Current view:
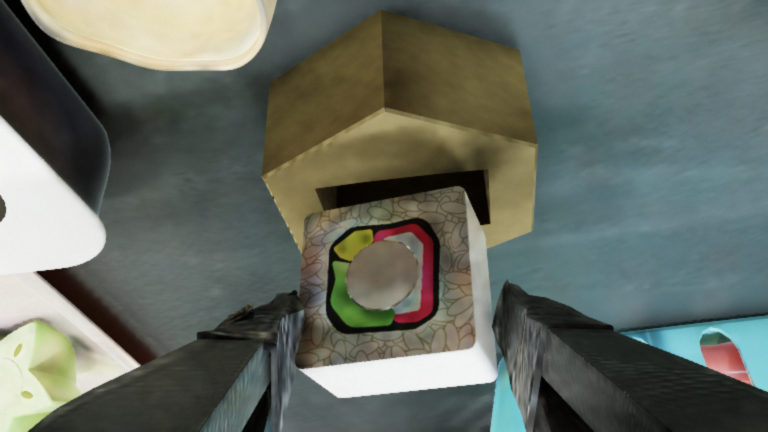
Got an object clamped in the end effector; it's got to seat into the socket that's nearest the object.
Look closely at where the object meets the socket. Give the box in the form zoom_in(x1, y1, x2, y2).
zoom_in(180, 50, 540, 410)
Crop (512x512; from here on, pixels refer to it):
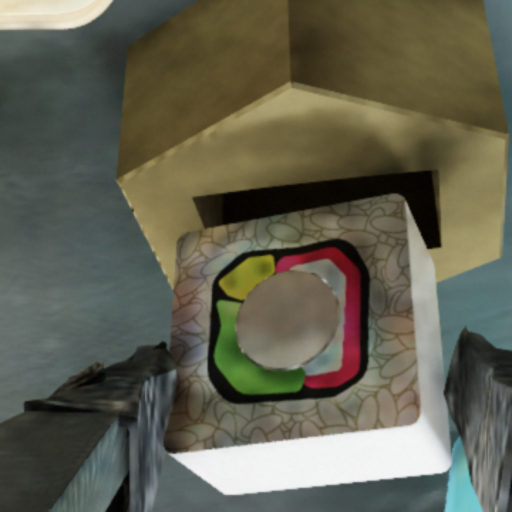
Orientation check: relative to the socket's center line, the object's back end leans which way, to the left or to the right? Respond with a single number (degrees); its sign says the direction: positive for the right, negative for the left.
-1.5
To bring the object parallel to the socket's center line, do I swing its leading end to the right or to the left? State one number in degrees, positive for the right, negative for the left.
-1.5
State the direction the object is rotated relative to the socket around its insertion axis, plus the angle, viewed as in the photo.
counterclockwise, 10.3°
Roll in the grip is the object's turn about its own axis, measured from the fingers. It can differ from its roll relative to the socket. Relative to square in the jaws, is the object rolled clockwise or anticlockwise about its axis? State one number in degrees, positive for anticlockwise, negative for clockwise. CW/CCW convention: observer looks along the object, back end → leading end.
21.1
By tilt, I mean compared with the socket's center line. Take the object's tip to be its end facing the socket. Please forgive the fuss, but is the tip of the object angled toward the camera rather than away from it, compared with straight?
Yes
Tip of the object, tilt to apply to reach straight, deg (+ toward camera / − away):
-1.8°
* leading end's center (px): (308, 245)
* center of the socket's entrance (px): (322, 223)
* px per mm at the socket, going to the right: 6.1
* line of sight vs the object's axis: 59.4 degrees
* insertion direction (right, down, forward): [-0.03, -0.84, 0.55]
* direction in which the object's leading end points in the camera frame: [0.00, -0.86, 0.52]
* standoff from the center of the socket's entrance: 4 mm
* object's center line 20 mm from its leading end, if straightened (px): (312, 357)
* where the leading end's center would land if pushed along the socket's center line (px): (307, 224)
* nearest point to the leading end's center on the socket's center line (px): (323, 245)
